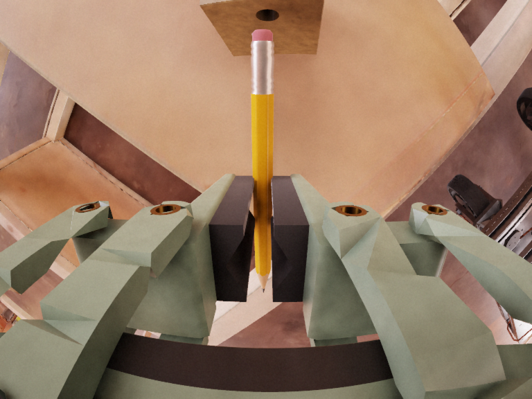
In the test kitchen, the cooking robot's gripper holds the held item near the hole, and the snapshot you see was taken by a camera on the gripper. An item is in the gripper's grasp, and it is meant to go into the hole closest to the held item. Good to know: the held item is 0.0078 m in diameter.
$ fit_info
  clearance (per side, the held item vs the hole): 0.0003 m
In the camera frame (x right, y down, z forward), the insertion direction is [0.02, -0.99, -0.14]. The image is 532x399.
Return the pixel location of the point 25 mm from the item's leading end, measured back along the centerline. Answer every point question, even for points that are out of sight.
(262, 101)

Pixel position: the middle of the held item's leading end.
(262, 30)

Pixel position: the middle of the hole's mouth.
(267, 15)

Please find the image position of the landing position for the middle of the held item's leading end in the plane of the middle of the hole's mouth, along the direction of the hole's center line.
(263, 7)

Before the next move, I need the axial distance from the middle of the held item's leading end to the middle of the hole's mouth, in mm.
9.8

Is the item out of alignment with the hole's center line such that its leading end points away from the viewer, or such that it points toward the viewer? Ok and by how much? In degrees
23 degrees toward

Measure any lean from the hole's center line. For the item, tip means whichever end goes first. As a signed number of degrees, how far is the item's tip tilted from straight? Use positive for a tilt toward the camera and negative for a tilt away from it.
+23°

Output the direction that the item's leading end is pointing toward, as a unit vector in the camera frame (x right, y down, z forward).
[0.00, -0.86, -0.52]

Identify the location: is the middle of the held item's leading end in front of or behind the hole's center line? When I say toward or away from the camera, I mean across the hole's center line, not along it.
In front

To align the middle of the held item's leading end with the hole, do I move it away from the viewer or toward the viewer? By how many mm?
5.4 mm away

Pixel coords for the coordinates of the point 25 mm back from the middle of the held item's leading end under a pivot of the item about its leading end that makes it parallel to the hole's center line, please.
(260, 100)

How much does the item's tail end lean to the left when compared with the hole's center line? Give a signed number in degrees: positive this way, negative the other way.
-1

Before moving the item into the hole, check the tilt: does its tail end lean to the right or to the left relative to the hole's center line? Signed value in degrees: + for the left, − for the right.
-1

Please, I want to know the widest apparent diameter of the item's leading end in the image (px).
21

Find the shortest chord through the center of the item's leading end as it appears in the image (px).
2

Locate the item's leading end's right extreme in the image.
(272, 30)

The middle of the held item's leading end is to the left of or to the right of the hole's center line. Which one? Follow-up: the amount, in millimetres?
1.6 mm left

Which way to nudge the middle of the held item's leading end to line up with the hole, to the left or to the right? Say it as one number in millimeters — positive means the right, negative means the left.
+1.6
